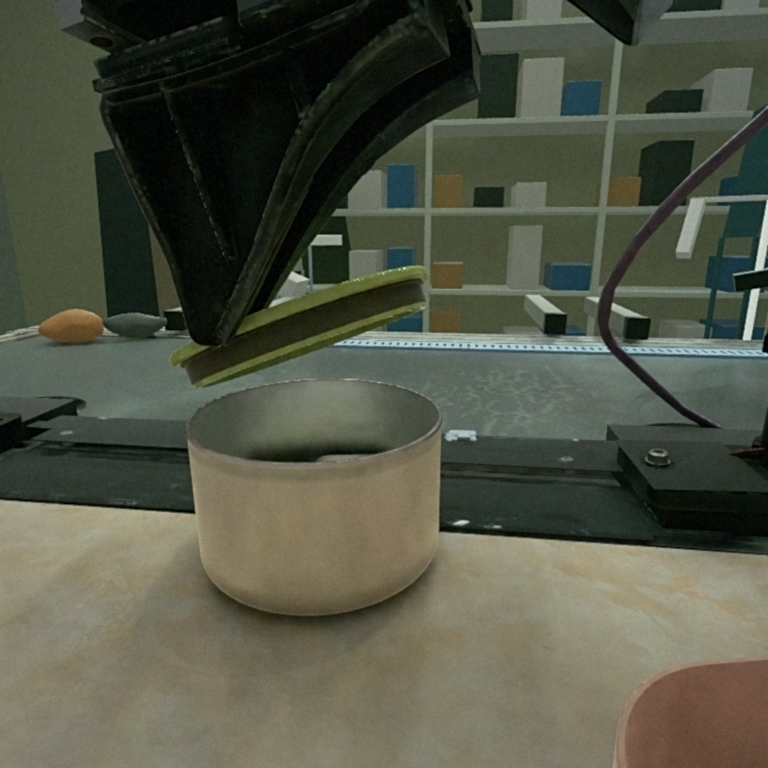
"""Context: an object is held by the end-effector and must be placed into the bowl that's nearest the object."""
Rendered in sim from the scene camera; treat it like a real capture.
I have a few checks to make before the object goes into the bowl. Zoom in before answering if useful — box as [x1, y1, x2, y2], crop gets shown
[50, 110, 520, 580]
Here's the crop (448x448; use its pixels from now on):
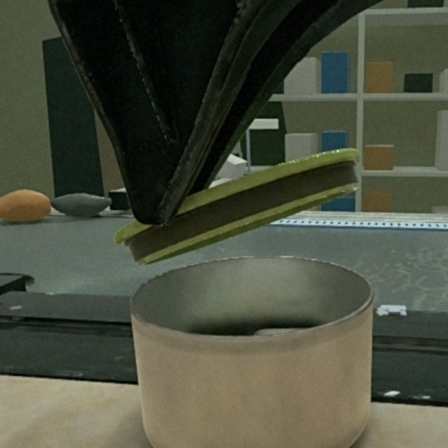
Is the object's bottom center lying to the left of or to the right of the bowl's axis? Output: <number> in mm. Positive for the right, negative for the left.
-0.3
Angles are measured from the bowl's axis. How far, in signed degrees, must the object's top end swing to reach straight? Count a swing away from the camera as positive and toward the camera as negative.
-13°
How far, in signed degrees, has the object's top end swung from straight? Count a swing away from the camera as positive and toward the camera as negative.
+13°
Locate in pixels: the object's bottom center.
(251, 227)
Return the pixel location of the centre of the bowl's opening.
(254, 289)
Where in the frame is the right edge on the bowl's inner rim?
(367, 285)
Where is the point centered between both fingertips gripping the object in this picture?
(183, 219)
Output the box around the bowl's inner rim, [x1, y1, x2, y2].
[132, 260, 368, 335]
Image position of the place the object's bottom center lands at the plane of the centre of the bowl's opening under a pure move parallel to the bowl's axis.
(253, 289)
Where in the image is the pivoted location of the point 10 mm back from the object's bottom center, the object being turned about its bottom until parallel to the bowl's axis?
(250, 205)
